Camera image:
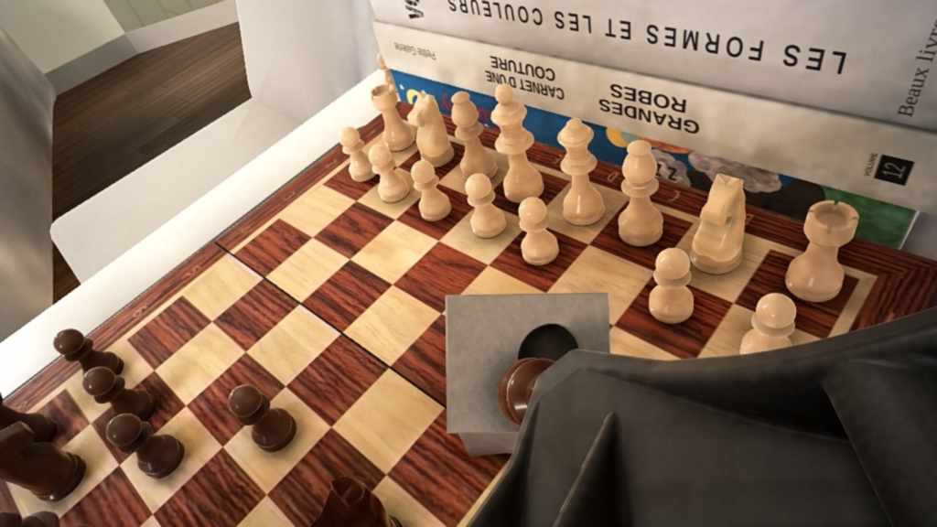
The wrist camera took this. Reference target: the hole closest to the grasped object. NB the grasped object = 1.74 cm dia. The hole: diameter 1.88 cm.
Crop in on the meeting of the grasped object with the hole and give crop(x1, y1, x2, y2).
crop(420, 290, 630, 500)
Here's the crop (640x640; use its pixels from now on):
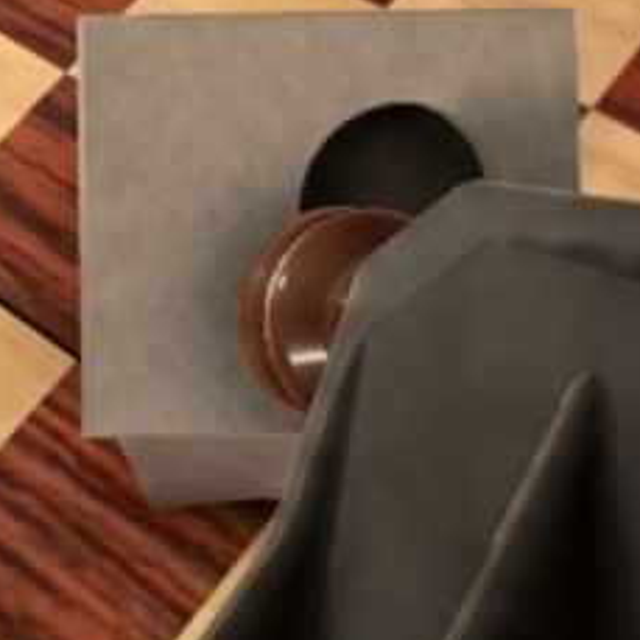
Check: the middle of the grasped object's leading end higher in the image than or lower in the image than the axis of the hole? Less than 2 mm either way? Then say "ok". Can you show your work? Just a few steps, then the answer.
Leading end at (334, 313), hole at (408, 212)
Gap along the axis ≈ 6.3 mm
Pushed straight in, it lands at (327, 302)
Its miss has a component of 90.9 px down in the image
Scale that way ≈ 11.79 px/mm
Offset = 90.9 / 11.79 = 7.7 mm
=> Lower
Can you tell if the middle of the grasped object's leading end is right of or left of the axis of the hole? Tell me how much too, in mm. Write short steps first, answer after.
Leading end at (334, 313), hole at (408, 212)
Gap along the axis ≈ 6.3 mm
Pushed straight in, it lands at (327, 302)
Its miss has a component of 81.7 px left
Scale that way ≈ 11.68 px/mm
Offset = 81.7 / 11.68 = 7.0 mm
=> Left, 7.0 mm
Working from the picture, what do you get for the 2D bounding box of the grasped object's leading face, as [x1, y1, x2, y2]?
[237, 207, 426, 421]
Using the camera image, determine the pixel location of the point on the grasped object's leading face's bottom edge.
(337, 421)
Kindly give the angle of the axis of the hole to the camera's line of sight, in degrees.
9 deg
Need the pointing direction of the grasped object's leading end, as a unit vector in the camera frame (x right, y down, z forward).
[-0.33, 0.12, 0.93]
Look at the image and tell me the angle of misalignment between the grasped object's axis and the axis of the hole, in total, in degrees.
21 deg
